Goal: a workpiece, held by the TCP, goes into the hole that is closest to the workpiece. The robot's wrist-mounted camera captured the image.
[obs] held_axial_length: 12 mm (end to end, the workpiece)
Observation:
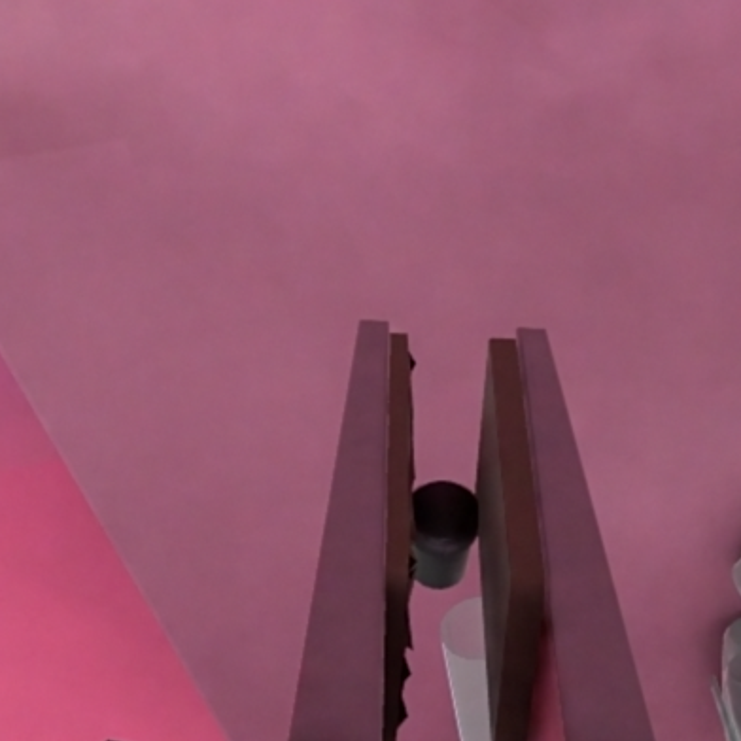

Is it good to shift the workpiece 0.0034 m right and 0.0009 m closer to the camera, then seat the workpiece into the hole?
No. Swing the workpiece's rear end 8.4 degrees left and 13.4 degrees farther from the camera, pivoting on its leading end. Then make that move, and slide it straight in.
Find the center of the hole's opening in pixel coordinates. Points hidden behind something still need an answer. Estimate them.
(479, 628)
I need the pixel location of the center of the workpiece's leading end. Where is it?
(438, 562)
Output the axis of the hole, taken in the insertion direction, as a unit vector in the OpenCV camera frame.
[0.13, 0.81, 0.57]
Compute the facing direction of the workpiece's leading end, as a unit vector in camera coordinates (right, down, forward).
[-0.04, 0.68, 0.74]
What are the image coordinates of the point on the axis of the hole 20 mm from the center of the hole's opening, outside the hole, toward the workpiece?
(458, 512)
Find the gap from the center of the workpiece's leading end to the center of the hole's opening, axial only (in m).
0.0116 m
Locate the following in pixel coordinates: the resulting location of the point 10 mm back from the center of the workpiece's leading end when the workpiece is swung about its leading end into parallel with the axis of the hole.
(426, 502)
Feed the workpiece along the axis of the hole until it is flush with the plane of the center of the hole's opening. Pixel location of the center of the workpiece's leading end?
(450, 627)
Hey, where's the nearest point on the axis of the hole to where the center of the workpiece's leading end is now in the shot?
(467, 562)
